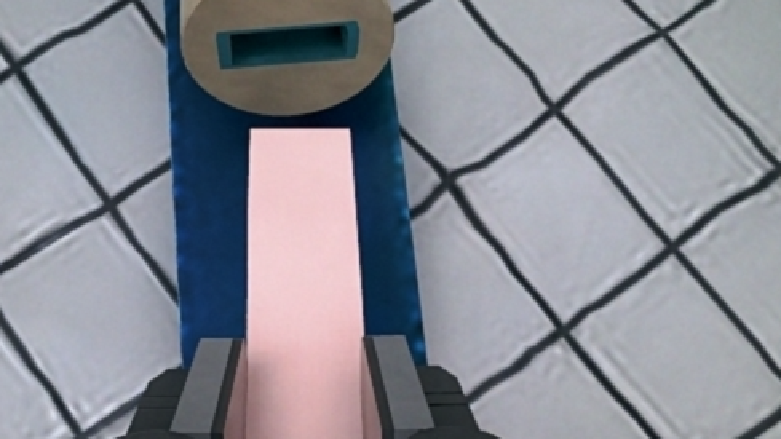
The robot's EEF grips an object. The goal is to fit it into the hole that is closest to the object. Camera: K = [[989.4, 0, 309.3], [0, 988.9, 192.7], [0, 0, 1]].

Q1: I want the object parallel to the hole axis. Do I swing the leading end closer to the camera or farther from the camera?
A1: Farther

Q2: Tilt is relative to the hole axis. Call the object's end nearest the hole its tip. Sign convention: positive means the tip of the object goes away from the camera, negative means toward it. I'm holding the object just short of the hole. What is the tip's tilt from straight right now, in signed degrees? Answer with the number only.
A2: -6

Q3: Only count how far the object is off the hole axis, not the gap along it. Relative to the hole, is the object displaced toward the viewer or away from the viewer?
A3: Away from the viewer

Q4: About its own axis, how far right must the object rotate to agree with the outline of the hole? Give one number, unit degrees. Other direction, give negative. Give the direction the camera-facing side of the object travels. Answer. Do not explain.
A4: -1
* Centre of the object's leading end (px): (300, 133)
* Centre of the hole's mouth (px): (288, 45)
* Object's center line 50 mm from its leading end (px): (303, 385)
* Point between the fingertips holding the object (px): (303, 413)
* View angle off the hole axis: 45 degrees
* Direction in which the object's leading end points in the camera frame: [-0.01, -0.86, 0.51]

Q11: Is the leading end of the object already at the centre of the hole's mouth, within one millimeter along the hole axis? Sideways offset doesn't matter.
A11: No
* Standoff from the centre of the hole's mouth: 21.3 mm
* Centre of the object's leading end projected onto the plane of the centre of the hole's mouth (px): (292, 53)
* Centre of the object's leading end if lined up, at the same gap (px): (296, 125)
